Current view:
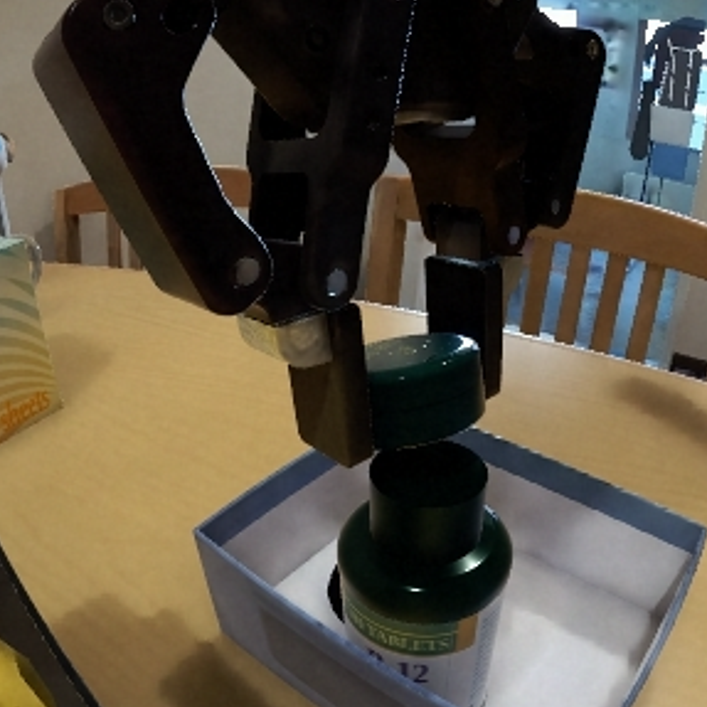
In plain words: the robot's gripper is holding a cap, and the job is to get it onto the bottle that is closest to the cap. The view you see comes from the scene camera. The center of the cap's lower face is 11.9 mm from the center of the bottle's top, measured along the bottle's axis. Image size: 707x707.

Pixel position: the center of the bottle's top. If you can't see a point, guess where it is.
(428, 470)
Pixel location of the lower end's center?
(409, 418)
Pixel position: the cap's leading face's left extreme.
(334, 430)
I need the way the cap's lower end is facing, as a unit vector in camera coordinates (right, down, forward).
[0.15, 0.88, 0.44]
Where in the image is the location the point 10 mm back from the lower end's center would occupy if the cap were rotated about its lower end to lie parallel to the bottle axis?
(410, 384)
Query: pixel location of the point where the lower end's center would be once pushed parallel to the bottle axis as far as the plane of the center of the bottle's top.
(408, 457)
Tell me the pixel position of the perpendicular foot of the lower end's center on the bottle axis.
(430, 431)
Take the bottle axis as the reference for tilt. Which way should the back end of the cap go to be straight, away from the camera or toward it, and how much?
Toward the camera, 10.3 degrees.
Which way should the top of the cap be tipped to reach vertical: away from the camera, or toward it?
toward
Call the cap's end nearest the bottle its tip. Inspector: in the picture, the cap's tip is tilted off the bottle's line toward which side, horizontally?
Right
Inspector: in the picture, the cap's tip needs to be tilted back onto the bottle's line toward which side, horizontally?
Left
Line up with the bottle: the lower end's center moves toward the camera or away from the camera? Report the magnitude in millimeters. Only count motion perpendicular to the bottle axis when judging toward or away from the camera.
toward, 5.6 mm
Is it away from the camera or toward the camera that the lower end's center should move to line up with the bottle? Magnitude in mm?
toward, 5.6 mm
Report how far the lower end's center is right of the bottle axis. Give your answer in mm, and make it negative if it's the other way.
-5.5
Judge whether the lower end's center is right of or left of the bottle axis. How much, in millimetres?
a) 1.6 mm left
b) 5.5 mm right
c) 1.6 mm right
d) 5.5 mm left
d
